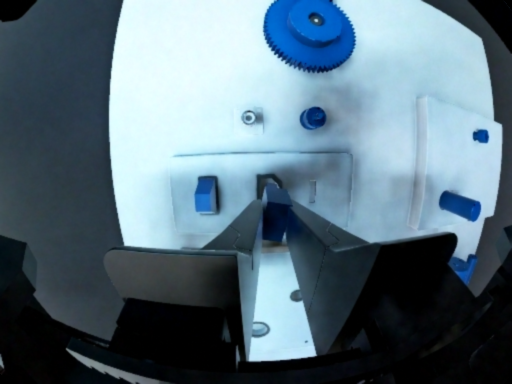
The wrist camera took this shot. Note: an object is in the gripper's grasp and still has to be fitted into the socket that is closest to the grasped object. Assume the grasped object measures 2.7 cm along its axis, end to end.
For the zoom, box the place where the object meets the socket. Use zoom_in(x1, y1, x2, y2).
zoom_in(230, 160, 330, 260)
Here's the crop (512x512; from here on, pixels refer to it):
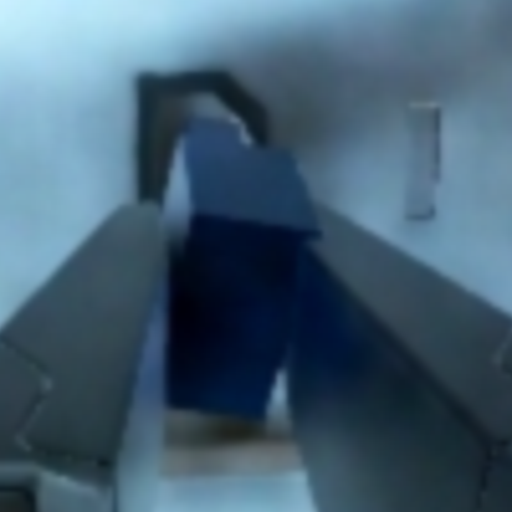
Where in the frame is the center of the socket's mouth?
[202, 171]
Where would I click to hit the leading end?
[205, 187]
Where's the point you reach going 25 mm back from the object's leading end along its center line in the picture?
[228, 312]
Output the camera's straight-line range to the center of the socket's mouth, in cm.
13.1 cm
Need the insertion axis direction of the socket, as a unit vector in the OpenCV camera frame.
[-0.03, -0.22, 0.98]
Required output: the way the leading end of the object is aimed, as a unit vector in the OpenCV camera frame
[-0.03, -0.44, 0.90]
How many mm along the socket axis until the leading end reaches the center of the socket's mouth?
Can't tell exactly from nearly end-on: roughly 0 to 13 mm. A look from the side would help.
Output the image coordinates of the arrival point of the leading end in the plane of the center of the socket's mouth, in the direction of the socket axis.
[198, 169]
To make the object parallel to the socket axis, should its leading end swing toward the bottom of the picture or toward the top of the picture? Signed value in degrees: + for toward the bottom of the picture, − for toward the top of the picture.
13
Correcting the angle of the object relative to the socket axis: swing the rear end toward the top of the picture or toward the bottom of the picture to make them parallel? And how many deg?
Up, 13 degrees
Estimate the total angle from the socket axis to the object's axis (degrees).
13 degrees
